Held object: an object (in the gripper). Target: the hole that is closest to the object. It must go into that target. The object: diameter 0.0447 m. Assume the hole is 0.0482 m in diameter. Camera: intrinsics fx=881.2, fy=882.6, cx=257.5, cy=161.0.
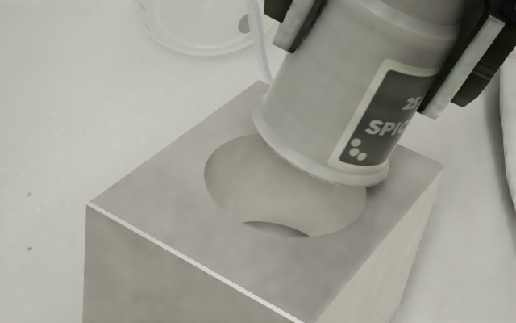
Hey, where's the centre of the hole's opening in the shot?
[285, 181]
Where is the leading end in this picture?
[318, 142]
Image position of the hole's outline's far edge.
[296, 135]
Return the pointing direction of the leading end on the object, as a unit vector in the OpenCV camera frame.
[-0.39, 0.77, 0.50]
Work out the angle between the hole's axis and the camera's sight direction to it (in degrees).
53°
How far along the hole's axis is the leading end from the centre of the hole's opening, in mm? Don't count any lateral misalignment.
8 mm
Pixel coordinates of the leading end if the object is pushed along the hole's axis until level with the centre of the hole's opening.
[313, 162]
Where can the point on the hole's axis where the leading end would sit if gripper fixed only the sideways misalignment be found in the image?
[289, 160]
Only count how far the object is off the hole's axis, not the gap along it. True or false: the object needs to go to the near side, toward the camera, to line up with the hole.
True
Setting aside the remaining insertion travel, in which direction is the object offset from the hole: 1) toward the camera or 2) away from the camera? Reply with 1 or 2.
2
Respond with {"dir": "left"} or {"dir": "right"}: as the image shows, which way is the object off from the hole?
{"dir": "right"}
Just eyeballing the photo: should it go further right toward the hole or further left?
It should go further left.
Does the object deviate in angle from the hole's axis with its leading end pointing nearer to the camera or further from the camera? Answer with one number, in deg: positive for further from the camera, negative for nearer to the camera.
-6
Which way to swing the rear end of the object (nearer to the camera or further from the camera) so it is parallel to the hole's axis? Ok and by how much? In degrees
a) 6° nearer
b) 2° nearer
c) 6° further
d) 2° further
a
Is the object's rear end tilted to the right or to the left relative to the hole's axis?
Right
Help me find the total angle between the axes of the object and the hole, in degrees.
15°
